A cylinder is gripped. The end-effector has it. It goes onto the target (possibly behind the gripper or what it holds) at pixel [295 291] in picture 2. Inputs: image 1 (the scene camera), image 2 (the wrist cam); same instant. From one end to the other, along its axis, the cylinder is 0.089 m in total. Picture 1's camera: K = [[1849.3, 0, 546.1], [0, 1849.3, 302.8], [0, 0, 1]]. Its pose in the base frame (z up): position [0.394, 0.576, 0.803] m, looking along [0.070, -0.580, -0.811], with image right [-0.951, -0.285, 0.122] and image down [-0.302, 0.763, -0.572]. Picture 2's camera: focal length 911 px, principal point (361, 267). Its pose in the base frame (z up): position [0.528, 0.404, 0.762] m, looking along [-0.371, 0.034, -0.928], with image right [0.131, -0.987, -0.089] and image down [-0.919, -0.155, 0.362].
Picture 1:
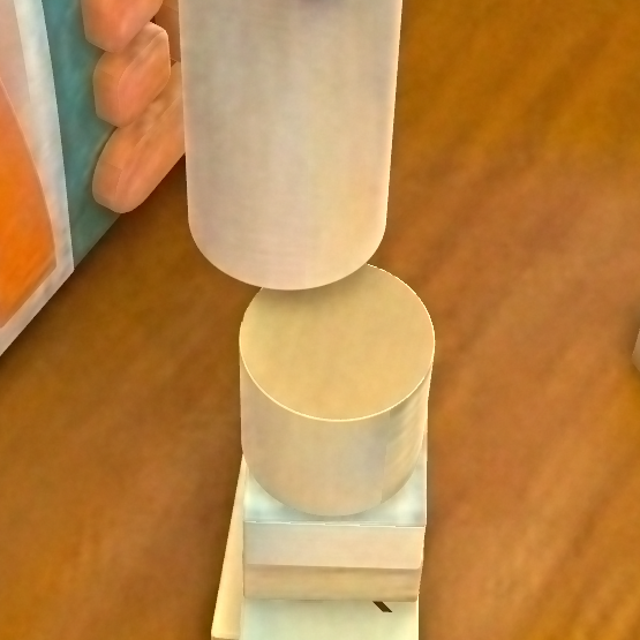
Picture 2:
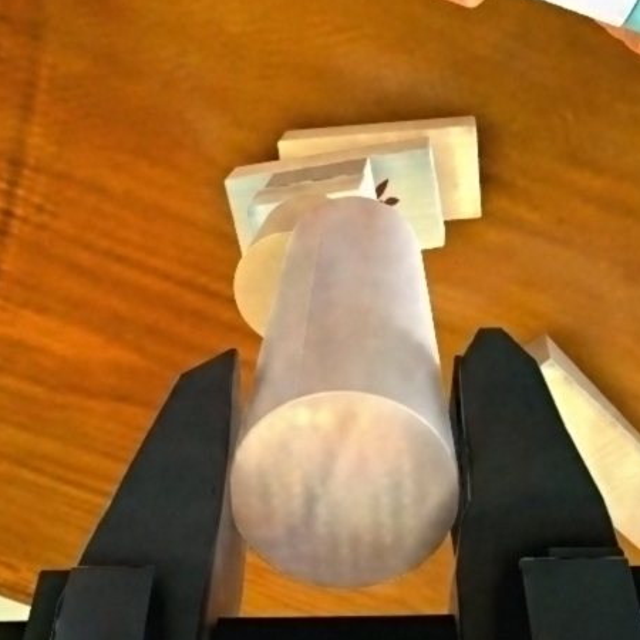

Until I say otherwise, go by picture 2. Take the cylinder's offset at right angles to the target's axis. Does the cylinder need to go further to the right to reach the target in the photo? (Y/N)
N
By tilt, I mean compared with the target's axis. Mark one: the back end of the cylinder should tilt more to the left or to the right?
left
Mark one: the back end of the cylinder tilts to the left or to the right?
right
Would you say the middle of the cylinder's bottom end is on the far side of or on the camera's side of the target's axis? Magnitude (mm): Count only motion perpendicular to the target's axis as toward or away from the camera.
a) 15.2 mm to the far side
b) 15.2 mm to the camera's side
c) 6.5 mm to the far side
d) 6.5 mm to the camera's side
b
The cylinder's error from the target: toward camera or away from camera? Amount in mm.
Toward camera, 15.2 mm.
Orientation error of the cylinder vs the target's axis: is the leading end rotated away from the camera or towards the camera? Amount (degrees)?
Away, 3 degrees
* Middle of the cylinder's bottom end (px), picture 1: (288, 217)
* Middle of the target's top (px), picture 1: (337, 337)
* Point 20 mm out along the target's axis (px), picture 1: (342, 259)
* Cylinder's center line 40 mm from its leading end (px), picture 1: (290, 18)
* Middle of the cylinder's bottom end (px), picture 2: (353, 261)
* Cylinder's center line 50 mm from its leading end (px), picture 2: (349, 362)
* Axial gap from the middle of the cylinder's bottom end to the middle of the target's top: 8.1 mm
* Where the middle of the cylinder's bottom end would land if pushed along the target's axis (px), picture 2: (356, 248)
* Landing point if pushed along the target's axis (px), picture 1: (287, 249)
